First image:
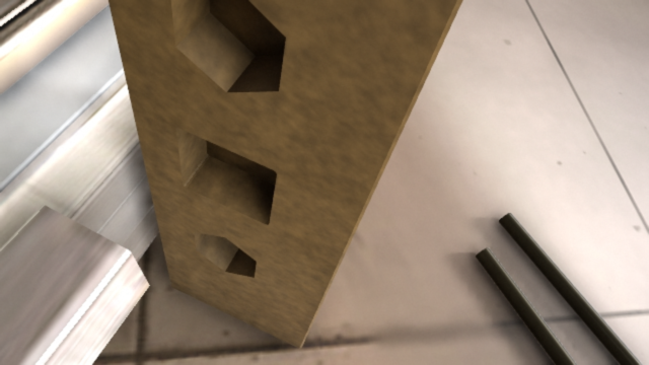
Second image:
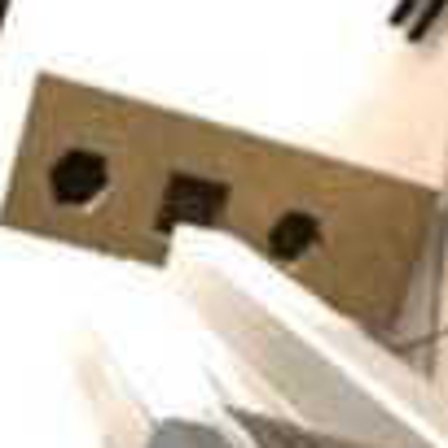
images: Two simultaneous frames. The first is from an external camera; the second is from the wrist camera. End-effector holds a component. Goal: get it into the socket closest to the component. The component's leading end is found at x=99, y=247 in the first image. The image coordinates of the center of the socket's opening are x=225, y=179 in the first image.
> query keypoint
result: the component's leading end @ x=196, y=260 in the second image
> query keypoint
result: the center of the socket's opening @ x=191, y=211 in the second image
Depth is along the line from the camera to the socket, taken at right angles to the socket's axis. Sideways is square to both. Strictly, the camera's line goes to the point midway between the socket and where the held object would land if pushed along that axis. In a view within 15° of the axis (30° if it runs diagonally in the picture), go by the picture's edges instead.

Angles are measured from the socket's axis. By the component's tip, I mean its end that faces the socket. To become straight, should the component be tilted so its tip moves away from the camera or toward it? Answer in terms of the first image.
It should be tilted so its tip moves away from the camera.
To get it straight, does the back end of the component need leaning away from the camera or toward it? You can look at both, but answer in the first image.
Toward the camera
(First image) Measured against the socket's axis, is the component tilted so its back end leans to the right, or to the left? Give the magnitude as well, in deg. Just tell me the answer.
left, 1°
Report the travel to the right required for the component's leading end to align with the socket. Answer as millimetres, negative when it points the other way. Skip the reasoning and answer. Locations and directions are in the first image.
15.1
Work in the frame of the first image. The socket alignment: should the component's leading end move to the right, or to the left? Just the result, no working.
right
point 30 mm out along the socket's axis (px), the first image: x=164, y=269
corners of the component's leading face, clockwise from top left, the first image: x=41, y=203, x=130, y=251, x=150, y=286, x=73, y=244
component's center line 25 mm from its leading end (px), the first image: x=20, y=343
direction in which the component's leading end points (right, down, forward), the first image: [0.44, -0.74, 0.51]
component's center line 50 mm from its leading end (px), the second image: x=239, y=296
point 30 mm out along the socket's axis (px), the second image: x=210, y=222
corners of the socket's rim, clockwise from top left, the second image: x=170, y=168, x=232, y=186, x=212, y=252, x=150, y=235
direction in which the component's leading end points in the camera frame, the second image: [-0.30, -0.32, 0.90]
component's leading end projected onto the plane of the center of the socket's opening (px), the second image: x=176, y=245
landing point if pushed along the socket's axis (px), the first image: x=175, y=153
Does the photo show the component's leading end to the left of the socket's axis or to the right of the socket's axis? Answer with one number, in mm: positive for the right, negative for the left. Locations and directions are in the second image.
-6.6
